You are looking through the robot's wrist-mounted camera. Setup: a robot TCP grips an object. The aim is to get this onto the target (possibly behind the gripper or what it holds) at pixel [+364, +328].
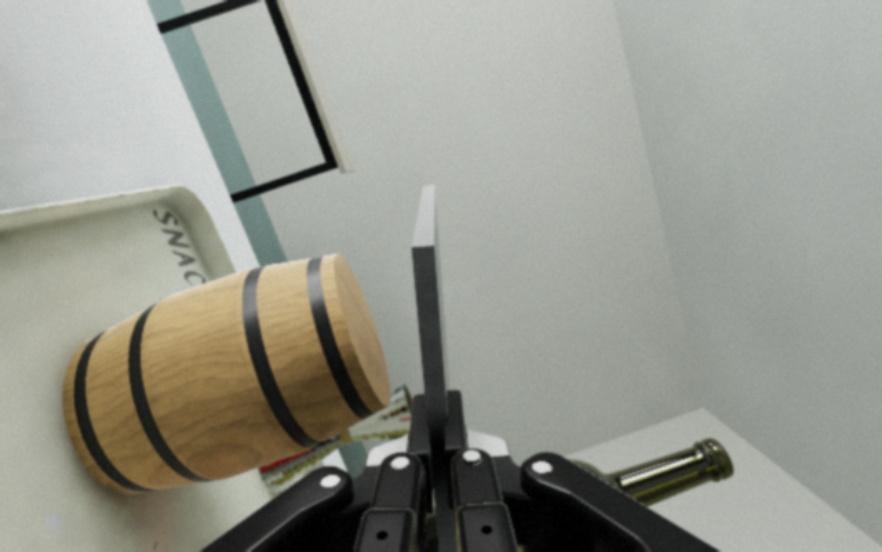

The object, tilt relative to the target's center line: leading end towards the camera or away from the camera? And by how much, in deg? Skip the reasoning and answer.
0 deg
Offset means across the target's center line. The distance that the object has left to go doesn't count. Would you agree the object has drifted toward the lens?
Yes
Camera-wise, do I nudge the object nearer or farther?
farther
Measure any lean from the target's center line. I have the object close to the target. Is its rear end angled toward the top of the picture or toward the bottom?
Bottom
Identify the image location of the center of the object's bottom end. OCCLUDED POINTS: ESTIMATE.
[431, 358]
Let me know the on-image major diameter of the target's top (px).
161 px
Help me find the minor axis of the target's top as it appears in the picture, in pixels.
27 px
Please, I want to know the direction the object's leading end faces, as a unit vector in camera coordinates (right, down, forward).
[-1.00, 0.07, 0.01]
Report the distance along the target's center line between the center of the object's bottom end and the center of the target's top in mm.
27.8 mm
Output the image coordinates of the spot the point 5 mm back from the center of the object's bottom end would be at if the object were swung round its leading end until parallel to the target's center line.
[442, 354]
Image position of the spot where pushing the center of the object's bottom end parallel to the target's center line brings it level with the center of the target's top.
[374, 378]
